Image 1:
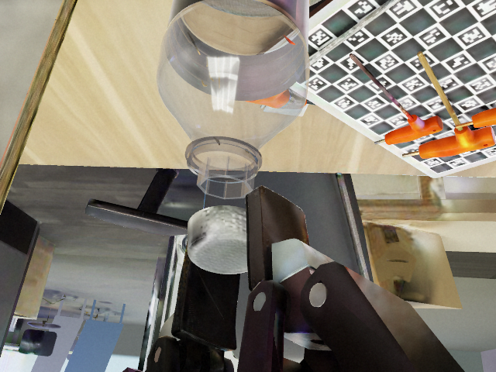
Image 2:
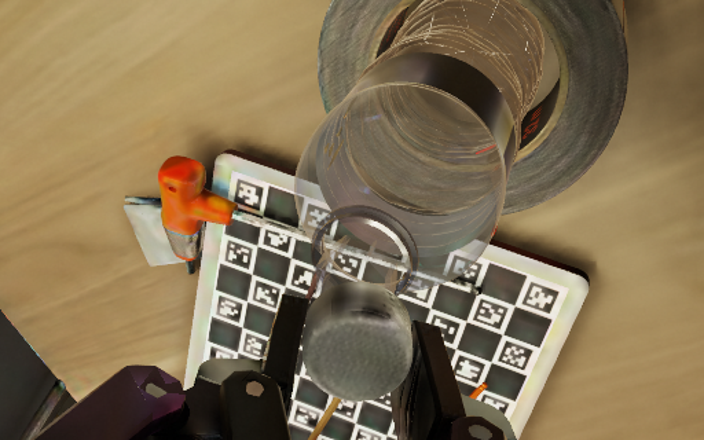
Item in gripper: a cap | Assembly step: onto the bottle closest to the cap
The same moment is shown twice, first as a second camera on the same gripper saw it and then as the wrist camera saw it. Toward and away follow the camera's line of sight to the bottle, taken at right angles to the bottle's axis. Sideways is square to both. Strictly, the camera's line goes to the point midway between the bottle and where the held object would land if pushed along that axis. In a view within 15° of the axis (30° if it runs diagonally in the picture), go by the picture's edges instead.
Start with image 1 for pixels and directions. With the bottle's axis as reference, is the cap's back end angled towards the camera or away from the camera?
towards
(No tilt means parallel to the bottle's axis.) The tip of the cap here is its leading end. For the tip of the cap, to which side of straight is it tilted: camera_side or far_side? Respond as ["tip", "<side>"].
["tip", "far_side"]
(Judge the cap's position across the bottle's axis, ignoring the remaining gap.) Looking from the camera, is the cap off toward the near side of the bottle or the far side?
Near side
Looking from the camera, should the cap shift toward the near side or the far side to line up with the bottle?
Far side
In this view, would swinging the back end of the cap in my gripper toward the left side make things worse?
No
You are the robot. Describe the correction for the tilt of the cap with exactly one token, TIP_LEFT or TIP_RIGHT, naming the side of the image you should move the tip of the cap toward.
TIP_RIGHT
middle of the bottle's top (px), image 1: (225, 187)
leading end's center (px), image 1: (226, 228)
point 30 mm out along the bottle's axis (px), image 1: (215, 266)
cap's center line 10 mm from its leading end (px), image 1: (225, 253)
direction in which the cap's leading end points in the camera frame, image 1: [-0.01, -0.77, 0.64]
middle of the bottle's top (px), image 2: (353, 285)
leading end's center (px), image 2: (357, 328)
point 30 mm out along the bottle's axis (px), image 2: (317, 355)
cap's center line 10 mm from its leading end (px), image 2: (357, 353)
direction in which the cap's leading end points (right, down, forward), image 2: [0.01, -0.47, 0.88]
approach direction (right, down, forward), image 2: [0.27, -0.47, 0.84]
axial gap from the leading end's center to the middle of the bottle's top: 18 mm
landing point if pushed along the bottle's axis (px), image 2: (376, 288)
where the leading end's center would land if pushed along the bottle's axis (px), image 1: (231, 181)
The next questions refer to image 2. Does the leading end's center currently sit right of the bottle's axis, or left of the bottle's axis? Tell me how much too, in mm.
6 mm right
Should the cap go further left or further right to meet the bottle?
left
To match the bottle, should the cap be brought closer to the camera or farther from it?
Farther
